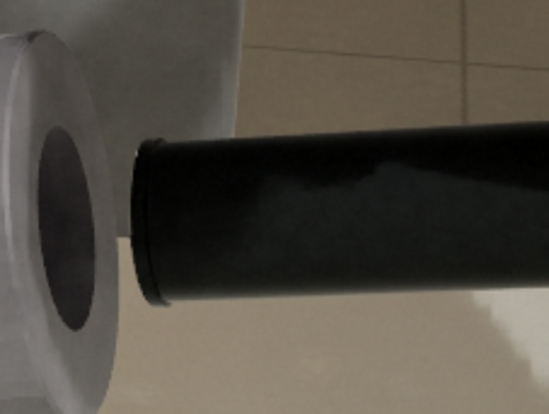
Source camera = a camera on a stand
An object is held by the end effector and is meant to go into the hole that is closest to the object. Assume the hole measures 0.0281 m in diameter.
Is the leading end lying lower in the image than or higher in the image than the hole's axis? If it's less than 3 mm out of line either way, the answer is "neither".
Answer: neither
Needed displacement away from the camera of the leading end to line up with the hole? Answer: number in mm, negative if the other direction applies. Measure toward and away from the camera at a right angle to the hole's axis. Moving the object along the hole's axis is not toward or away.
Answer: -5
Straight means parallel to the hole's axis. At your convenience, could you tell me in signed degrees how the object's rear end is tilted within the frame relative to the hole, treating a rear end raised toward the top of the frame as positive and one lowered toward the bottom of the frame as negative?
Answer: -3°
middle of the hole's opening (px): (67, 228)
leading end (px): (149, 223)
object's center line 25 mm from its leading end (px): (329, 214)
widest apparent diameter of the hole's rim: 206 px
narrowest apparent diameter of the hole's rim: 55 px
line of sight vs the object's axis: 76°
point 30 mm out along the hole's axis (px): (283, 207)
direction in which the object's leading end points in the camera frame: [-0.95, 0.03, 0.32]
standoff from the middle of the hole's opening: 10 mm
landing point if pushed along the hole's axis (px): (77, 230)
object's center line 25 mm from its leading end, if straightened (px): (329, 205)
